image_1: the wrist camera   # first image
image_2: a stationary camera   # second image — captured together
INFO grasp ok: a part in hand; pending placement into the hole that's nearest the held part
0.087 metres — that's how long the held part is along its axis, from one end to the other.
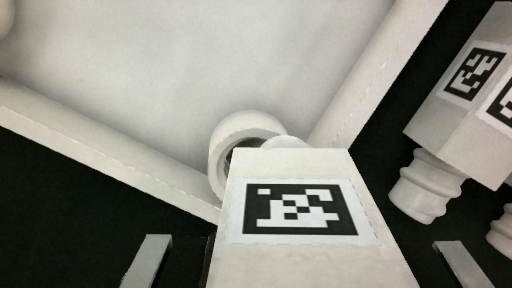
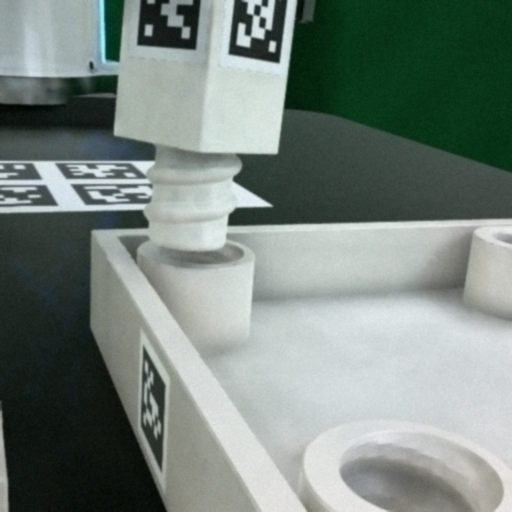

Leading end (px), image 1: (284, 162)
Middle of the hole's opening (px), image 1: (251, 169)
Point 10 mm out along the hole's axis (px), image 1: (253, 181)
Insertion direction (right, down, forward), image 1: [-0.08, -0.33, 0.94]
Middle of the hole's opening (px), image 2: (201, 251)
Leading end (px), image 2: (186, 243)
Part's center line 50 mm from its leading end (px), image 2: (206, 46)
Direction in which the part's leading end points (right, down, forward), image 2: [-0.12, 0.97, 0.21]
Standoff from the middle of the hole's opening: 5.1 mm
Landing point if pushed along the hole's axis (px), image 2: (185, 262)
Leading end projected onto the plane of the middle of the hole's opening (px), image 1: (282, 156)

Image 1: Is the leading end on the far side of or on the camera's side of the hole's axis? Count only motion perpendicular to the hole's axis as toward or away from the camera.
Camera's side

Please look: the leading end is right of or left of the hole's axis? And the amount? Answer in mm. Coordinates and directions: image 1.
Right, 11.3 mm

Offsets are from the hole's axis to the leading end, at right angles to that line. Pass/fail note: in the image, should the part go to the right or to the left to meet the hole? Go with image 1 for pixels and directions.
To the left
